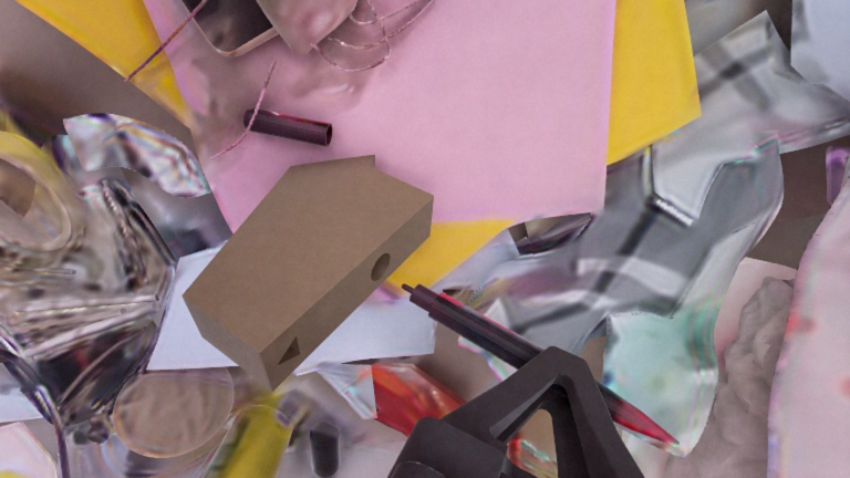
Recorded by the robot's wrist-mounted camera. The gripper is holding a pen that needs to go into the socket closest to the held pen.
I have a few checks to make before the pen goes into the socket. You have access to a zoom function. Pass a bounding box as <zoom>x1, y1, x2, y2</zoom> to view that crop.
<zoom>340, 190, 510, 360</zoom>
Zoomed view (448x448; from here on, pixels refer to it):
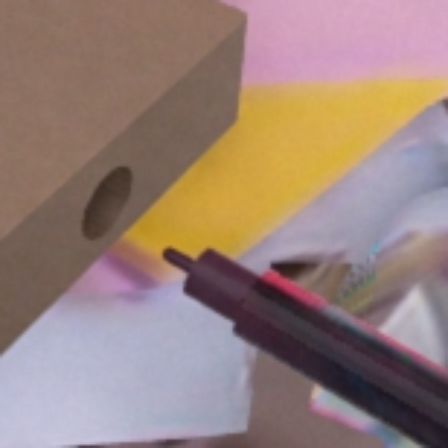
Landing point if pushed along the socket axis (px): (113, 222)
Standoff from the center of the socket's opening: 10.5 mm
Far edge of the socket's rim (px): (122, 211)
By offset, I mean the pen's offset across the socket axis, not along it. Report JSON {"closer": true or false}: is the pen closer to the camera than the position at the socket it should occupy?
{"closer": false}
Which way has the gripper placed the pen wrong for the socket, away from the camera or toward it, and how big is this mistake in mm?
Away from the camera, 5.8 mm.
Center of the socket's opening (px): (107, 203)
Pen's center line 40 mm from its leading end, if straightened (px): (374, 370)
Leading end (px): (163, 250)
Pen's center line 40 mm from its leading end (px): (373, 372)
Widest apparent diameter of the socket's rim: 83 px
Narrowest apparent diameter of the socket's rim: 35 px
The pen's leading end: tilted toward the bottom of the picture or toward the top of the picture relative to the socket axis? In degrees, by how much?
Up, 1°
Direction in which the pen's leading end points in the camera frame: [-0.83, -0.43, 0.36]
